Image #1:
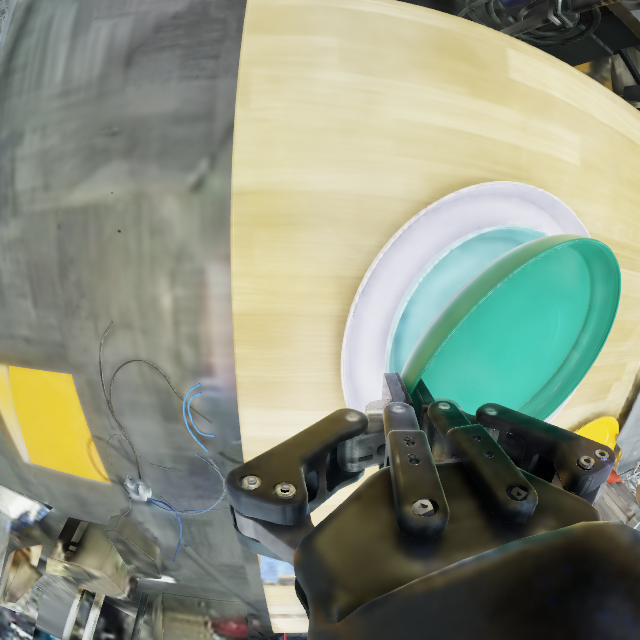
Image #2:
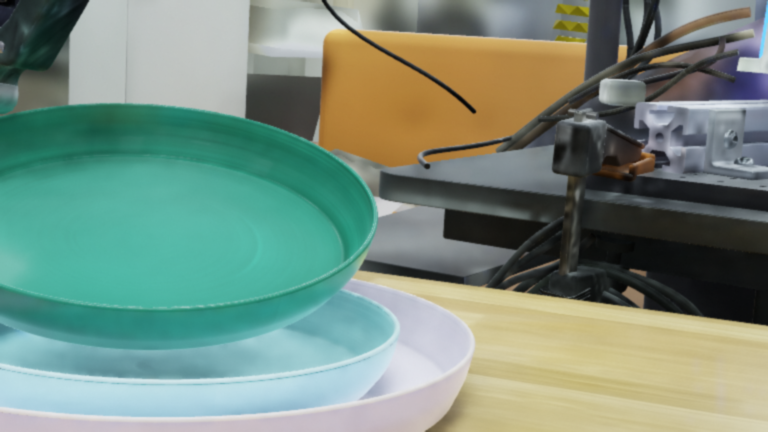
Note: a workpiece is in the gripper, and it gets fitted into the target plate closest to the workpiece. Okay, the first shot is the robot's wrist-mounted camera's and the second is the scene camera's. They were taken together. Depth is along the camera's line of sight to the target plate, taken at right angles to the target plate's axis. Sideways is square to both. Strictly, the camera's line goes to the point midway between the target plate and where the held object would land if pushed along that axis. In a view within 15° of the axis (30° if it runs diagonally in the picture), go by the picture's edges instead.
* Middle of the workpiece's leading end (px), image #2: (144, 242)

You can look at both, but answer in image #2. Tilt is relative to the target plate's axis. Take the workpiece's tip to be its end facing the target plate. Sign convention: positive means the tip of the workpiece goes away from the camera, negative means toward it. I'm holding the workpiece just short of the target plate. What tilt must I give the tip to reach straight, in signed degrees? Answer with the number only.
-17.3

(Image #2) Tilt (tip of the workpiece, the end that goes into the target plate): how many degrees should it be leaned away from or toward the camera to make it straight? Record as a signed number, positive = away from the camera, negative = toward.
-17.3°
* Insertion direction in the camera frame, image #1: [-0.09, -0.35, 0.93]
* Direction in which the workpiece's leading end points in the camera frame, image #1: [-0.24, -0.56, 0.79]

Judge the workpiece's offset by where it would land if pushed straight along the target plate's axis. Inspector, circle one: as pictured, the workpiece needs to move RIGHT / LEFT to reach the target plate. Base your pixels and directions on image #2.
Right

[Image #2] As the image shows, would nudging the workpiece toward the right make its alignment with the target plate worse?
No
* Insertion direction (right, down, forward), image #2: [-0.06, 0.99, 0.15]
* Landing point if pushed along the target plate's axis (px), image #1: (488, 340)
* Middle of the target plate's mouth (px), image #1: (503, 351)
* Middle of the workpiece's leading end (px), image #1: (507, 356)
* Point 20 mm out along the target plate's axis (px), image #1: (518, 363)
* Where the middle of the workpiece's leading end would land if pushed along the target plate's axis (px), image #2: (142, 303)
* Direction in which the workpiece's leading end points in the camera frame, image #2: [-0.12, 0.89, 0.43]

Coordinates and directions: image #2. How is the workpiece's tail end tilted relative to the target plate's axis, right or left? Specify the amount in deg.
Right, 1.1°
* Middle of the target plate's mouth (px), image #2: (166, 313)
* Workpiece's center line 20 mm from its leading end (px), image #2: (146, 197)

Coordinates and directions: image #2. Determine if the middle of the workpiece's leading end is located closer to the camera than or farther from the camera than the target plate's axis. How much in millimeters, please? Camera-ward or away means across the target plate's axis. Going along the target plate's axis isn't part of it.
Farther, 16 mm

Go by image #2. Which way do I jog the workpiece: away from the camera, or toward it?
toward
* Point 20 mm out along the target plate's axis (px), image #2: (167, 263)

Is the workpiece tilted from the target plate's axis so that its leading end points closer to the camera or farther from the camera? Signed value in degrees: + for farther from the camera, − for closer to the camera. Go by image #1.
-15.9

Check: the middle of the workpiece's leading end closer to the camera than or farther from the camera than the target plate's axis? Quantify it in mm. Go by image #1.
Closer, 19 mm

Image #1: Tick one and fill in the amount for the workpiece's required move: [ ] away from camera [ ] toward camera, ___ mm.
Away from camera, 19 mm
